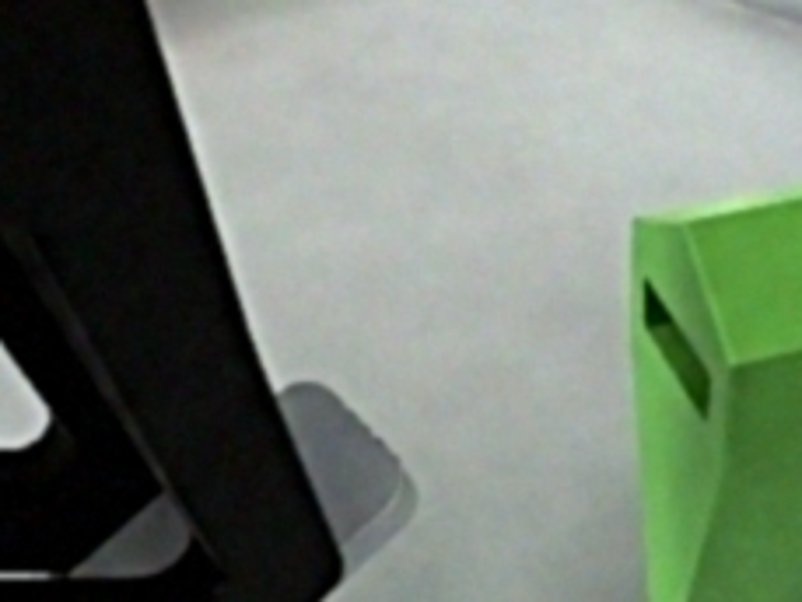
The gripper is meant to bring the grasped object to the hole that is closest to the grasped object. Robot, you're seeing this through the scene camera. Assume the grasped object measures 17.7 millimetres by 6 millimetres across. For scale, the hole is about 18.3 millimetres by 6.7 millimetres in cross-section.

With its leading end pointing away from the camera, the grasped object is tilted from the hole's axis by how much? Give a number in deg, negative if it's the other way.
-3

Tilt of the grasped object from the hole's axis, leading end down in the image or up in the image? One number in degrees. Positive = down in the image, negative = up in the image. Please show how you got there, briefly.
Leading end at (372, 432)
10 mm back along its center line: (294, 501)
If it were straight, that would be at (268, 456)
The difference has a component of 50.0 px down in the image
At about 10.53 px/mm, that's 50.0 / 10.53 = 4.7 mm
Its tail end leans asin(4.7 / 10) = 28° that way, so its leading end points up in the image
So: -28

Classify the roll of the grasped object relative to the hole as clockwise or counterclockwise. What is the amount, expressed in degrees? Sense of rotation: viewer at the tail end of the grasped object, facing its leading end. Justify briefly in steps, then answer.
Across its leading end, its midline runs from (323, 382) to (422, 484)
Matched to the hole, that would run from (333, 393) to (413, 473)
So it's rolled about 16° clockwise
So: clockwise, 16°

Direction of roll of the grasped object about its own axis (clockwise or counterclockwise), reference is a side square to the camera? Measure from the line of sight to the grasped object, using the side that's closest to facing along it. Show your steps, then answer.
Across its leading end, its midline runs from (323, 382) to (422, 484)
Square to the camera, that would run from (314, 370) to (427, 492)
So it's rolled about 31° counterclockwise
So: counterclockwise

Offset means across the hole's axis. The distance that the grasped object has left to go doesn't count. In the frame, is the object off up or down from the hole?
down

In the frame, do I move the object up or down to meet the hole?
up

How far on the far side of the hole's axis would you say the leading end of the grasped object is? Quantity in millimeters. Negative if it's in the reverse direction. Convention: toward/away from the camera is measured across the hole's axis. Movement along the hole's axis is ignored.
-1.8
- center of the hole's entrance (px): (675, 348)
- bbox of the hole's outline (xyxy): [642, 273, 711, 426]
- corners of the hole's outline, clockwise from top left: (644, 273), (711, 376), (707, 426), (642, 324)
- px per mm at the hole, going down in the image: 9.6
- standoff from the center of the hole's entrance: 33.0 mm
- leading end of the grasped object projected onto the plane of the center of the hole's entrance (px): (683, 360)
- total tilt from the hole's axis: 28°
